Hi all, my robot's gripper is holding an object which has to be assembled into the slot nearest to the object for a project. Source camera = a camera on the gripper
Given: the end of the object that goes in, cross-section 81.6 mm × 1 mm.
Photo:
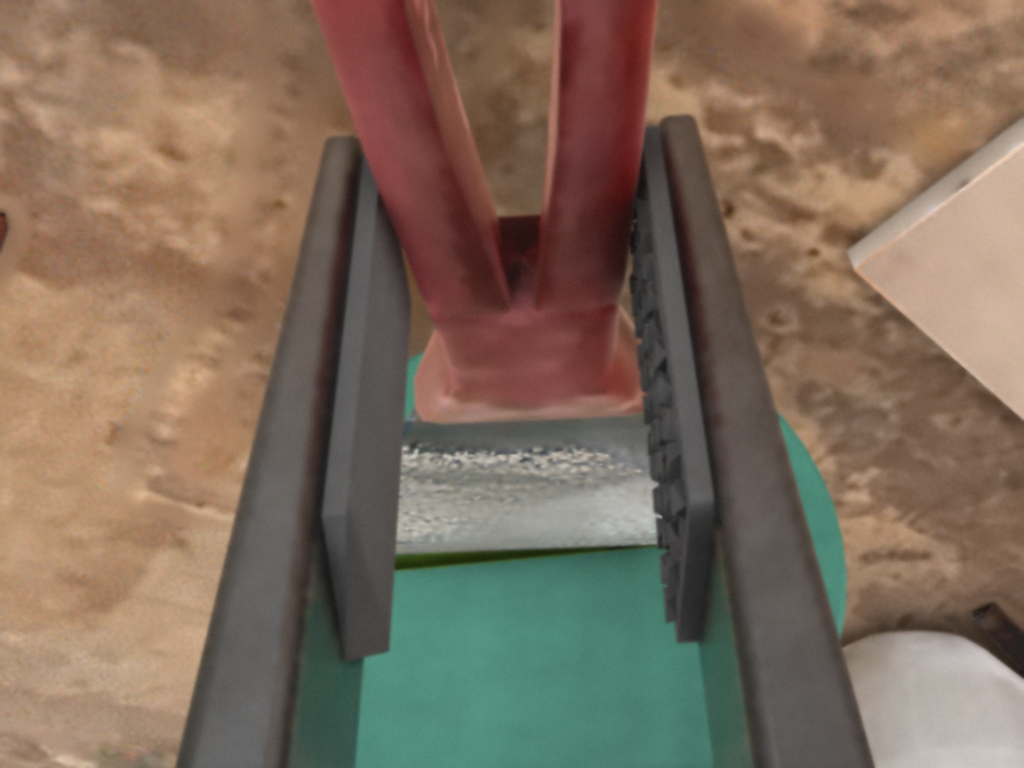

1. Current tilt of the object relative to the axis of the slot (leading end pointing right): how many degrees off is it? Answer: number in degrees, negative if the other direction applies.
1
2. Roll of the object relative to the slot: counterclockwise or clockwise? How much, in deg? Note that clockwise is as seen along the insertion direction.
Clockwise, 4°
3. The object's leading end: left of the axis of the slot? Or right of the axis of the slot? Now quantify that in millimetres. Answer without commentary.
Right, 0.5 mm
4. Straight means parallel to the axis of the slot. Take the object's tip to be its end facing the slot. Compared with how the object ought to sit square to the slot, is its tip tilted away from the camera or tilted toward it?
Away from the camera
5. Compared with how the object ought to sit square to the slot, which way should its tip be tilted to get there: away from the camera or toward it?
Toward it
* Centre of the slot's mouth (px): (554, 548)
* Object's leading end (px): (556, 546)
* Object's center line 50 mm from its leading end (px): (547, 473)
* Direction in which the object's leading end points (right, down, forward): [0.07, 0.40, 0.91]
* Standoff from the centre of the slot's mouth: 1.4 mm
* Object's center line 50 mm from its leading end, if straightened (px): (548, 433)
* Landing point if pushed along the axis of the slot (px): (556, 548)
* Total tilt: 9°
